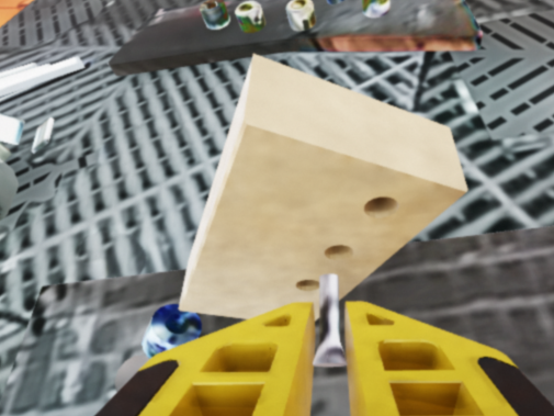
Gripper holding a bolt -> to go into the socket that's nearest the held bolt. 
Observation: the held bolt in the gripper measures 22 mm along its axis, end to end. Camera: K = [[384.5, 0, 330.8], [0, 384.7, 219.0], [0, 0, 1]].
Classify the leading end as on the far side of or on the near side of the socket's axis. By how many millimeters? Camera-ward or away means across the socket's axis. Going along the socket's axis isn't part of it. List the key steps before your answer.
Leading end at [328, 276], socket at [339, 252]
Gap along the axis ≈ 4.4 mm
Pushed straight in, it lands at [328, 262]
Its miss has a component of 9.2 px to the far side
Scale that way ≈ 1.82 px/mm
Offset = 9.2 / 1.82 = 5.1 mm
Answer: Far side, 5.1 mm
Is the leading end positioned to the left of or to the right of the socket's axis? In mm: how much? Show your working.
Leading end at [328, 276], socket at [339, 252]
Gap along the axis ≈ 4.4 mm
Pushed straight in, it lands at [328, 262]
Its miss has a component of 10.8 px left
Scale that way ≈ 3.75 px/mm
Offset = 10.8 / 3.75 = 2.9 mm
Answer: Left, 2.9 mm
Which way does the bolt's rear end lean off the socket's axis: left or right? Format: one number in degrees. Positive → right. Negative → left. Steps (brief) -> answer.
Leading end at [328, 276]
20 mm back along its center line: [329, 356]
If it were straight, that would be at [330, 353]
The difference has a component of 1.4 px left
At about 4.18 px/mm, that's 1.4 / 4.18 = 0.3 mm
Its rear end leans asin(0.3 / 20) = 1° that way, so its leading end points right
Answer: -1
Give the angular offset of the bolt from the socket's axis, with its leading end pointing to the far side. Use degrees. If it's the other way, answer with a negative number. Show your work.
Leading end at [328, 276]
20 mm back along its center line: [329, 356]
If it were straight, that would be at [330, 353]
The difference has a component of 3.2 px to the far side
At about 1.15 px/mm, that's 3.2 / 1.15 = 2.8 mm
Its rear end leans asin(2.8 / 20) = 8° that way, so its leading end points to the near side
Answer: -8
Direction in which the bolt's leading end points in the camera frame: [-0.01, -0.89, 0.45]
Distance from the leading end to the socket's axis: 5.8 mm
